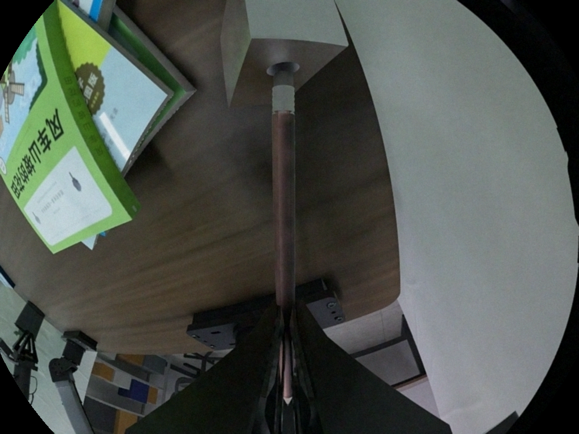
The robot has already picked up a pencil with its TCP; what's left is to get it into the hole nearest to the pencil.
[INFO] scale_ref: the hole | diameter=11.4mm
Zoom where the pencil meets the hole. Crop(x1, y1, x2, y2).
crop(210, 20, 320, 130)
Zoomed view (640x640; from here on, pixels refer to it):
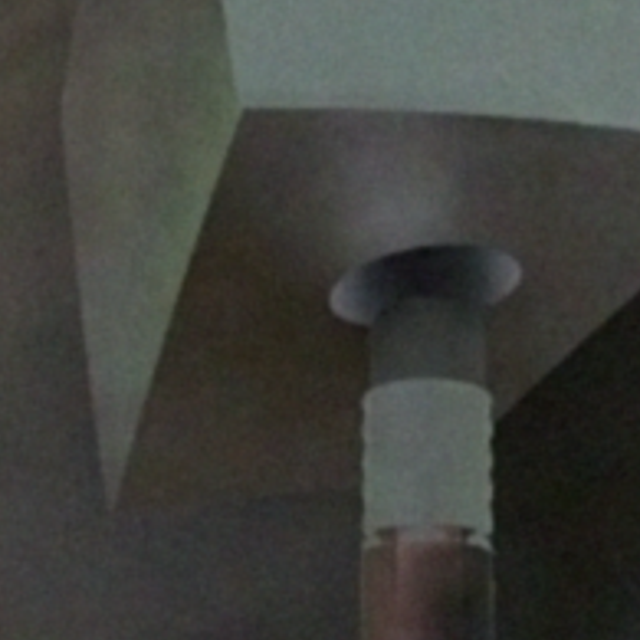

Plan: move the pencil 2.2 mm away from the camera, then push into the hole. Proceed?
Not yet. That move goes the wrong way. Tilt the pencil's tail end 9° right, pivoting on its leading end. Shift the pencil 2.2 mm toward the camera. Then push it straight in.
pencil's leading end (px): [426, 312]
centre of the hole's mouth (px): [425, 287]
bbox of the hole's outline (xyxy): [330, 244, 521, 327]
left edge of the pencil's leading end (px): [370, 314]
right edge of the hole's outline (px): [521, 273]
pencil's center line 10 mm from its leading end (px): [427, 460]
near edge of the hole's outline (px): [417, 246]
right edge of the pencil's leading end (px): [483, 311]
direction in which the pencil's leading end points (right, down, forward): [-0.01, -0.97, -0.24]
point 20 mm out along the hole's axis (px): [481, 593]
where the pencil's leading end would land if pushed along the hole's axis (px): [425, 302]
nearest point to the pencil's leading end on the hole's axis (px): [427, 298]
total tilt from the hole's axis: 9°
